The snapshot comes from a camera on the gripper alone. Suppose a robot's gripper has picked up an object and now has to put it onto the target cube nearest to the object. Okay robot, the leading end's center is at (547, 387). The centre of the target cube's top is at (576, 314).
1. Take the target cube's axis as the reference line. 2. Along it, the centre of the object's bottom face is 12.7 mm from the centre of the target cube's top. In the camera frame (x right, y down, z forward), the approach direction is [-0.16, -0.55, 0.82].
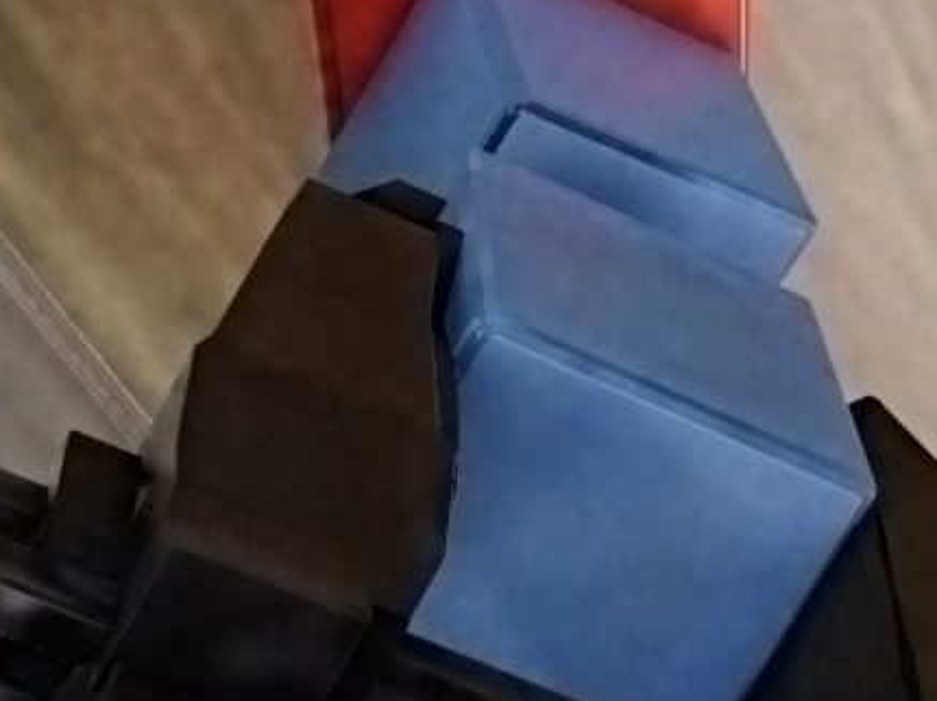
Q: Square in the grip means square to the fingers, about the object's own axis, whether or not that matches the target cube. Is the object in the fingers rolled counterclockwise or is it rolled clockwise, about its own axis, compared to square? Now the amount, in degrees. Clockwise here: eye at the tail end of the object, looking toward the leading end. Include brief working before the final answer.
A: Across its leading end, its midline runs from (369, 309) to (720, 463)
Square in the fingers, that would run from (368, 310) to (721, 462)
So it's rolled about 0°
So: 0 degrees
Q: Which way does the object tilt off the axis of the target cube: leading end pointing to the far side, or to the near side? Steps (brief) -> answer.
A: If it were straight, the object would be seen about 35° from end-on
It's seen about 26° from end-on
Its tail end leans 35 - 26 = 9° to the near side, so its leading end points to the far side
So: far side
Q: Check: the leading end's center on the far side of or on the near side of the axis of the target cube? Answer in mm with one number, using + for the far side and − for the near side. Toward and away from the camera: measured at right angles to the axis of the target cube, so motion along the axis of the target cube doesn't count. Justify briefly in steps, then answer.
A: Leading end at (547, 387), target cube at (576, 314)
Gap along the axis ≈ 12.7 mm
Pushed straight on, it lands at (520, 297)
Its miss has a component of 32.9 px to the near side
Scale that way ≈ 10.65 px/mm
Offset = 32.9 / 10.65 = 3.1 mm
So: -3.1
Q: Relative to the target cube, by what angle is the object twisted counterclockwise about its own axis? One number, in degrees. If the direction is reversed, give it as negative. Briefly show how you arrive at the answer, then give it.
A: Across its leading end, its midline runs from (369, 309) to (720, 463)
Matched to the target cube, that would run from (371, 304) to (717, 467)
So it's rolled about 2° counterclockwise
So: 2
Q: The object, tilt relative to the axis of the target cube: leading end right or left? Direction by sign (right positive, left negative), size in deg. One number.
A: 4
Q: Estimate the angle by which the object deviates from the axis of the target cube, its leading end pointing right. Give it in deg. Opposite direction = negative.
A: 4
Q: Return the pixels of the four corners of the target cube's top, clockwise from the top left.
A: (515, 92), (826, 227), (631, 514), (327, 400)
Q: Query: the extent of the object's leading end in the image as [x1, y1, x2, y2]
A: [281, 138, 817, 617]
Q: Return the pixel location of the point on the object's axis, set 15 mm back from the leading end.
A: (562, 482)
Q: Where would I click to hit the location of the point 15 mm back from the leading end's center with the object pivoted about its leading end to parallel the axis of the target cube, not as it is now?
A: (583, 506)
